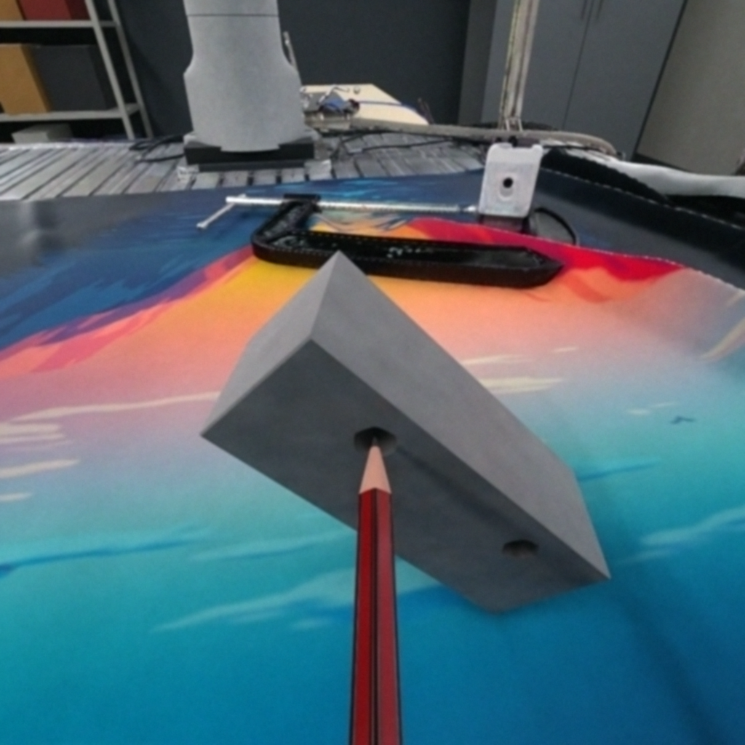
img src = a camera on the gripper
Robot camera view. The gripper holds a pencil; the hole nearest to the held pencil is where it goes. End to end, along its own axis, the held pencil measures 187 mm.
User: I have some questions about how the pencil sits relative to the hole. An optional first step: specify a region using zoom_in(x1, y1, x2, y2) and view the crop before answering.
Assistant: zoom_in(290, 340, 500, 550)
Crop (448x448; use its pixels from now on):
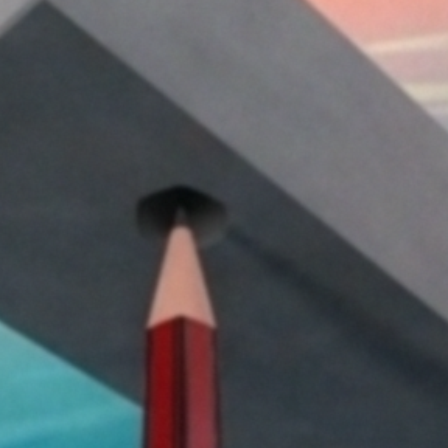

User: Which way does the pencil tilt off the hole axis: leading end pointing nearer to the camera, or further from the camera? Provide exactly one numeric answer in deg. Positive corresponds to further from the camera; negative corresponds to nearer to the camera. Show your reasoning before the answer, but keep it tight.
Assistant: Leading end at (181, 208)
20 mm back along its center line: (181, 350)
If it were straight, that would be at (165, 365)
The difference has a component of 14.8 px nearer to the camera
At about 6.31 px/mm, that's 14.8 / 6.31 = 2.3 mm
Its back end leans asin(2.3 / 20) = 7° that way, so its leading end points further from the camera
So: 7

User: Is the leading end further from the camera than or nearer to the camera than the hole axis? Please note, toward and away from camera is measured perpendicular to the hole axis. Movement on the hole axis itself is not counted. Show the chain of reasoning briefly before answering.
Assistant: Leading end at (181, 208), hole at (181, 220)
Gap along the axis ≈ 2.1 mm
Pushed straight in, it lands at (182, 194)
Its miss has a component of 25.0 px nearer to the camera
Scale that way ≈ 6.06 px/mm
Offset = 25.0 / 6.06 = 4.1 mm
So: nearer
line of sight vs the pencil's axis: 40 degrees
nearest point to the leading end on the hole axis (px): (180, 233)
